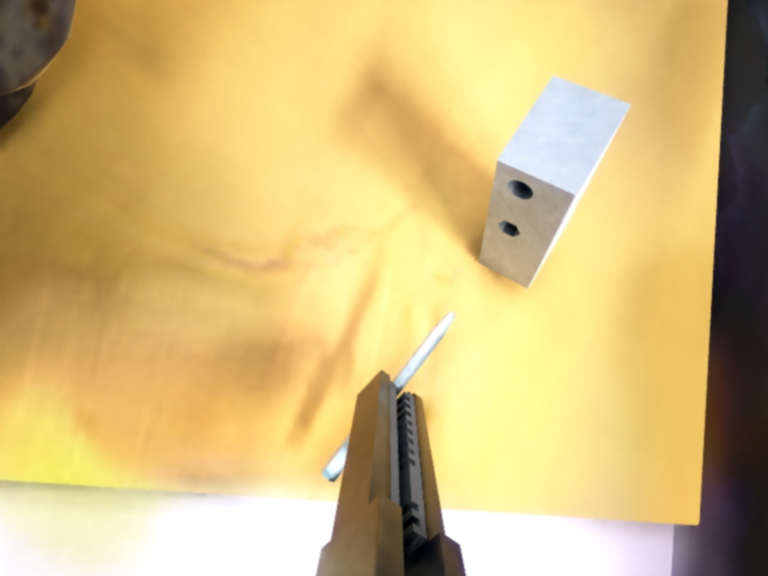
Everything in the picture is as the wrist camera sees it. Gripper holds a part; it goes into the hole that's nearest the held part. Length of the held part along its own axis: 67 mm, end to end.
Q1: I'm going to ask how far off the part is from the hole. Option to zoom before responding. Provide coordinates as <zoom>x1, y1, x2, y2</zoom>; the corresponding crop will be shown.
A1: <zoom>350, 180, 610, 440</zoom>
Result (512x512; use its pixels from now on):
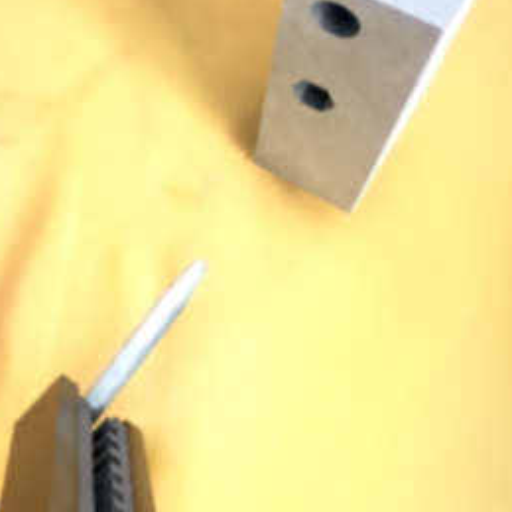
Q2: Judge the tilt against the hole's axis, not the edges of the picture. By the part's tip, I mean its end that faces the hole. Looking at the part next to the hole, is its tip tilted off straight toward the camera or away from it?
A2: Its tip is tilted off toward the camera.
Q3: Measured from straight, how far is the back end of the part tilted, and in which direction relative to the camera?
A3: 11°, away from the camera
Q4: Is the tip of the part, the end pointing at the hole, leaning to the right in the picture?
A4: Yes
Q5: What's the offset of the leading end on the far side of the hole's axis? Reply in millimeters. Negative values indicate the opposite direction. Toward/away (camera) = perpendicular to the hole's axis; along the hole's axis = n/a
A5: 7.3
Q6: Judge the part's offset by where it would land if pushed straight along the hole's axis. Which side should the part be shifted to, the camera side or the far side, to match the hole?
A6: The camera side, 7.3 mm.
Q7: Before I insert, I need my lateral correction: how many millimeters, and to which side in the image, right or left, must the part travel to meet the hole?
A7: 0.8 mm, right
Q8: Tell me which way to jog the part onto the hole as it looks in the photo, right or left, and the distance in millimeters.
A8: Right, 0.8 millimeters
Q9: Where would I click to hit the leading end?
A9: (202, 262)
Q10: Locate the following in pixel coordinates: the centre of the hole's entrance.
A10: (312, 96)
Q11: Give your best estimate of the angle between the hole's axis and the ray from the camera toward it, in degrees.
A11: 62°
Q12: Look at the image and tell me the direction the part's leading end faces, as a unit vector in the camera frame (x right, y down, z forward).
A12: [0.61, -0.79, 0.02]
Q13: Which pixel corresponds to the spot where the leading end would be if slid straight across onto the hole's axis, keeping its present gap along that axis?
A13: (212, 255)
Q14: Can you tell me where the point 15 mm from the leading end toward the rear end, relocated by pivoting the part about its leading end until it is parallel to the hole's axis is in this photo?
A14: (154, 337)
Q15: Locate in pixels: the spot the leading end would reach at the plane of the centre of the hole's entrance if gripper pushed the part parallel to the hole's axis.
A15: (298, 110)
